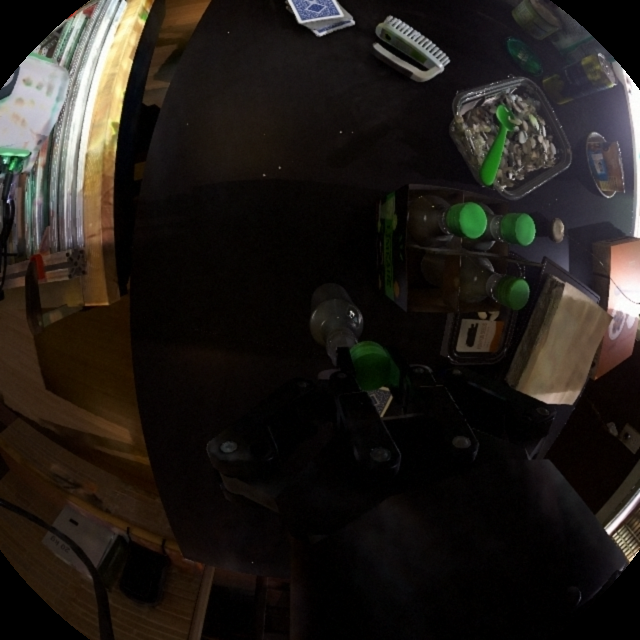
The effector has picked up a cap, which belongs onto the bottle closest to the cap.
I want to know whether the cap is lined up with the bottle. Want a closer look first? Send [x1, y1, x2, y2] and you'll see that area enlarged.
[310, 290, 410, 390]
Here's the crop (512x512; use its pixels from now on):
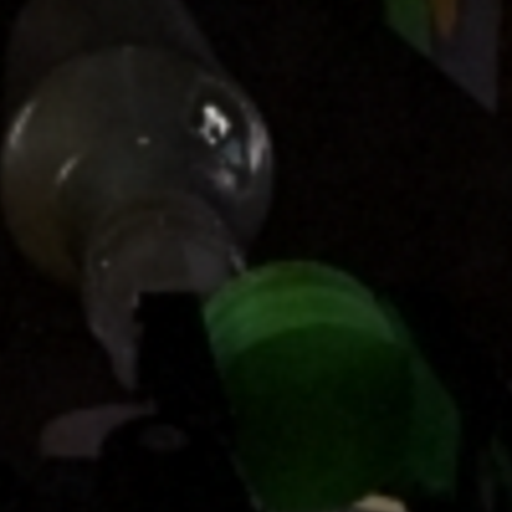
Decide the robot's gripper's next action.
Shift the cap 12.6 mm left and 4.4 mm to the far side. Then push it straight on.
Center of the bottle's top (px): (179, 341)
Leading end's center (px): (287, 355)
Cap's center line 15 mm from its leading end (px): (310, 414)
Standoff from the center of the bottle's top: 21.7 mm
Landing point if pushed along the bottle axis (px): (257, 284)
